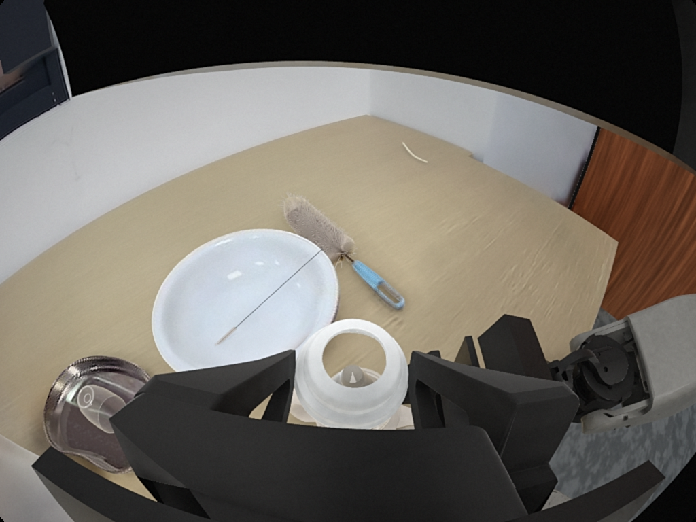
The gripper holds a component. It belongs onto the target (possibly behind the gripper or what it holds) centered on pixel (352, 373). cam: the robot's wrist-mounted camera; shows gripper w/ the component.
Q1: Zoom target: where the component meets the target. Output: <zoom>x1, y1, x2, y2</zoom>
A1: <zoom>260, 290, 440, 470</zoom>
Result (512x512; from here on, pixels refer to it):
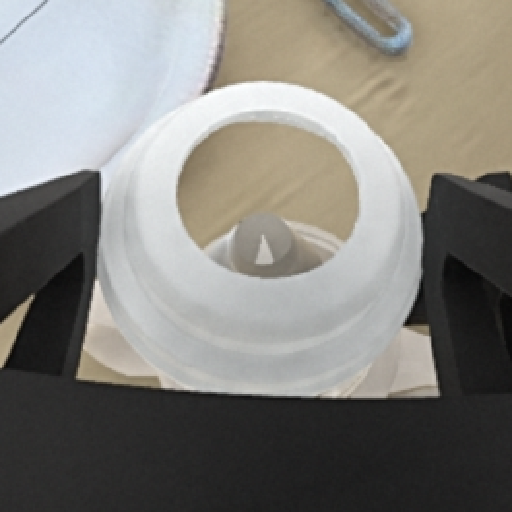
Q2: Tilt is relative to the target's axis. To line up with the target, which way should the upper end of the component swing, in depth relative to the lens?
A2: Away from the lens
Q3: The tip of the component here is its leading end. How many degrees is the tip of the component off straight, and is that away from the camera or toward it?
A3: 4°, away from the camera
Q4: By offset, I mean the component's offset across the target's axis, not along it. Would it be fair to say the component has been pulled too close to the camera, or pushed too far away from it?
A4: pulled
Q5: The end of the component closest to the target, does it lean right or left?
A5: It leans left.
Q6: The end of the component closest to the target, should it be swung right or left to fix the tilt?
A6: It should be swung right.
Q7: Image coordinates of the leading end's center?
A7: [259, 247]
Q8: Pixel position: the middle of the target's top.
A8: [263, 236]
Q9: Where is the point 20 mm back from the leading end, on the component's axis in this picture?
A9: [268, 201]
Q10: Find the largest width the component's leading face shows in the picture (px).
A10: 322 px
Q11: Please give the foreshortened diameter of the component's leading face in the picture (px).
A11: 295 px
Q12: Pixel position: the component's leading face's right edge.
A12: [417, 244]
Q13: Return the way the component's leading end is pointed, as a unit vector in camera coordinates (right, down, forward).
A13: [-0.05, 0.66, 0.75]
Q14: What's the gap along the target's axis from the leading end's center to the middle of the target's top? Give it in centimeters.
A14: 0.37 cm
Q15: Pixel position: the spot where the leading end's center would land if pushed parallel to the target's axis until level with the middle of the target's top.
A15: [259, 256]
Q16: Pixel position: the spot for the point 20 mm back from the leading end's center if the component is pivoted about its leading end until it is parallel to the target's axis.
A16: [257, 191]
